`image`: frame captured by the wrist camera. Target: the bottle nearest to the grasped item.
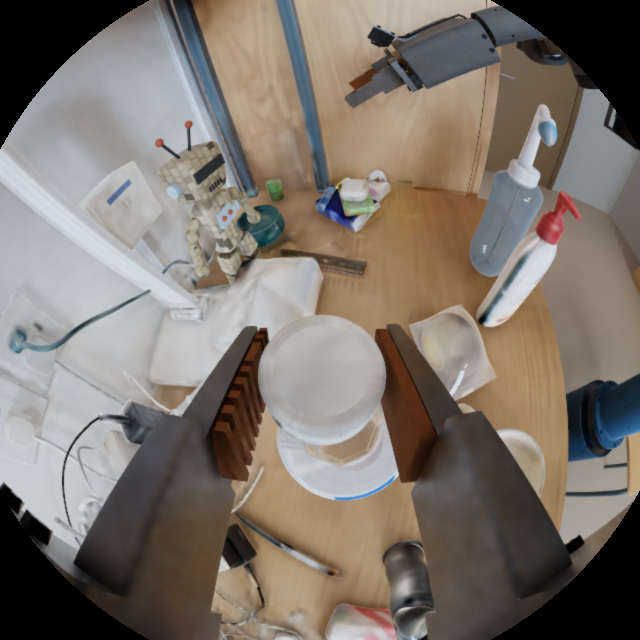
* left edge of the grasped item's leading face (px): [266, 388]
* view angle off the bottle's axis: 8 degrees

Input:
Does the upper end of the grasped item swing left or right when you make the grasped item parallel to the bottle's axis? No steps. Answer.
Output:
left

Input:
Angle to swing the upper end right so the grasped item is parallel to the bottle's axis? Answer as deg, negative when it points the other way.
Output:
-8
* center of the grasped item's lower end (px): [321, 389]

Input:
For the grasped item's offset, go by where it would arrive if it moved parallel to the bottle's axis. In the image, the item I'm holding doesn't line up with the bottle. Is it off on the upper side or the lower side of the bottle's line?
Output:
upper

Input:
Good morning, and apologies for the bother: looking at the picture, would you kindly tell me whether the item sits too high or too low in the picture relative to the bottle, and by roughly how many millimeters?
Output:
Too high, by 8.9 mm
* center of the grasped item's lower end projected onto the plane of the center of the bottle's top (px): [323, 392]
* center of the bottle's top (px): [338, 422]
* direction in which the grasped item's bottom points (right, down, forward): [0.00, 0.52, 0.86]

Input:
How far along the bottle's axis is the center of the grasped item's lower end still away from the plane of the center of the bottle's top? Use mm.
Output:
Unclear when looking along the axis: roughly 1 to 12 mm. A look from the side would settle it.
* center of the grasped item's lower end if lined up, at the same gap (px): [336, 421]
